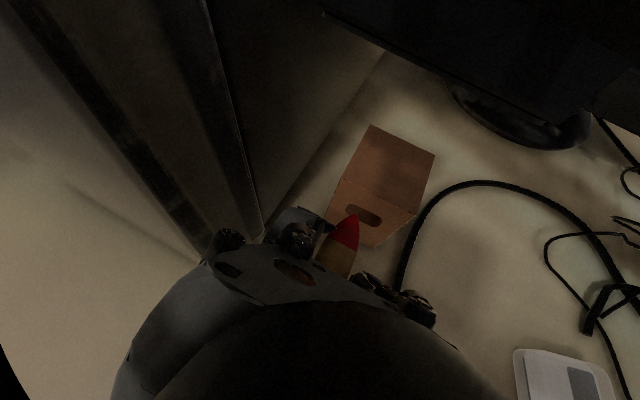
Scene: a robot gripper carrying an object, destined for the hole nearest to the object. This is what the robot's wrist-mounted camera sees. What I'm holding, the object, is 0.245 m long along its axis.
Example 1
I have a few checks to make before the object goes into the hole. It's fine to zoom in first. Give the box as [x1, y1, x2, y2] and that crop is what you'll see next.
[300, 170, 440, 310]
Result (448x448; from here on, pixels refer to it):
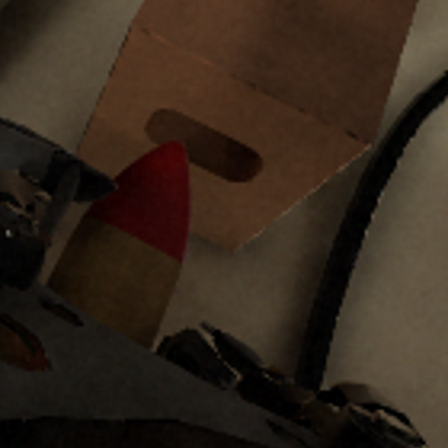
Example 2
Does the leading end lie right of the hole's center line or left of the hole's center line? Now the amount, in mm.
left, 5.7 mm
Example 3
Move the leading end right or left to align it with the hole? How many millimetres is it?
right, 5.7 mm
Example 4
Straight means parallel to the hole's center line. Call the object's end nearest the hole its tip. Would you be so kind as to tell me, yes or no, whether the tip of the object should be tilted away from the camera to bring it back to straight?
Yes
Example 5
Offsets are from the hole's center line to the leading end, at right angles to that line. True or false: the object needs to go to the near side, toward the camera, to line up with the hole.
False
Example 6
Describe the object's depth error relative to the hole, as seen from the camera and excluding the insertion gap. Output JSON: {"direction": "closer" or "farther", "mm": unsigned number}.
{"direction": "closer", "mm": 18.6}
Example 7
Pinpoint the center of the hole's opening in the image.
[202, 147]
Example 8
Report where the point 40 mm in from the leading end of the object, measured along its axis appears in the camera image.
[99, 311]
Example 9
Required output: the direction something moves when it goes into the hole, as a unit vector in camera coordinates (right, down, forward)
[0.44, -0.77, 0.47]
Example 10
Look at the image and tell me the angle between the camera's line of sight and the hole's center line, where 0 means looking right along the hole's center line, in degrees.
61°
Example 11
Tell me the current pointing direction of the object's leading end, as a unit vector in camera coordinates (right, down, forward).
[0.44, -0.81, 0.37]
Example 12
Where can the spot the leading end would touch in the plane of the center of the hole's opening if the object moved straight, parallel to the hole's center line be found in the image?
[196, 100]
